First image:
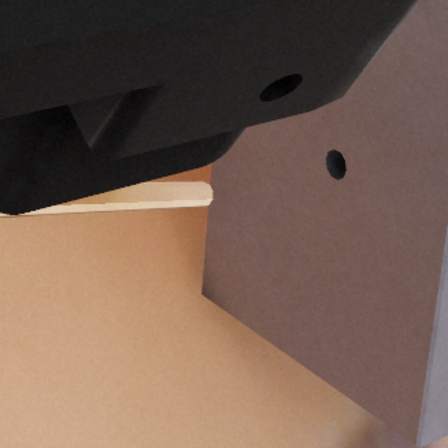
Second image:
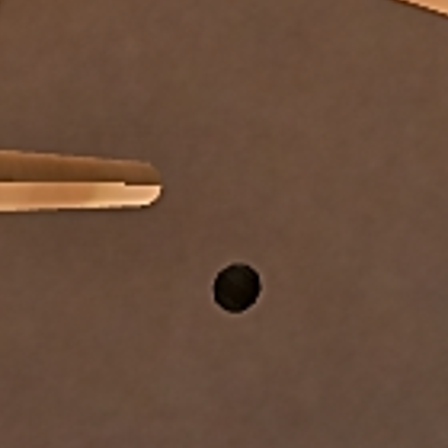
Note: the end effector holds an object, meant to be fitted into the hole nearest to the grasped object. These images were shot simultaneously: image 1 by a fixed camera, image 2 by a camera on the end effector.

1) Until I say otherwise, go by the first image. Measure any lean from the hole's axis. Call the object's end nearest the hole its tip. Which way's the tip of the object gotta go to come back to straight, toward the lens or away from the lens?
Toward

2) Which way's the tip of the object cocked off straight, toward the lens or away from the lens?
Away

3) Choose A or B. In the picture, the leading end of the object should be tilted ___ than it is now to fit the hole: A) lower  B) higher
B

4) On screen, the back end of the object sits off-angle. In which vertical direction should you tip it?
Down

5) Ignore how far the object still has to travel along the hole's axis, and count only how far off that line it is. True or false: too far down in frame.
False

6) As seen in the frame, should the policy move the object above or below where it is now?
Below

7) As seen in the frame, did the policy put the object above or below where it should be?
Above

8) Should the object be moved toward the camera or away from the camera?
toward the camera
